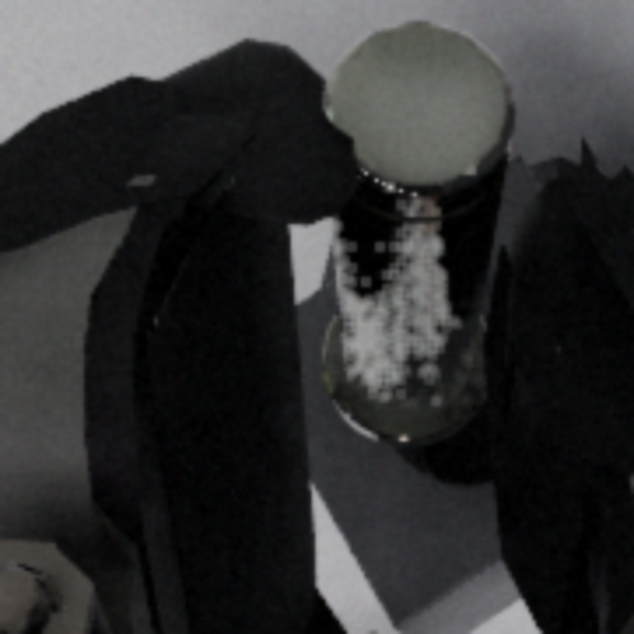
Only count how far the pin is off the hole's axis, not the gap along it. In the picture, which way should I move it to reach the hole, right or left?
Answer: right

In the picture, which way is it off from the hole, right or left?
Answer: left

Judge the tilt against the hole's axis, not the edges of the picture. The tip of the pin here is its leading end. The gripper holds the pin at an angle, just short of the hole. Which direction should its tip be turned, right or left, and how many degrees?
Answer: Right, 16 degrees

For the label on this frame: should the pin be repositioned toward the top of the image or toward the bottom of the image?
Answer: Top

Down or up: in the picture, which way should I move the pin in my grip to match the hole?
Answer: up
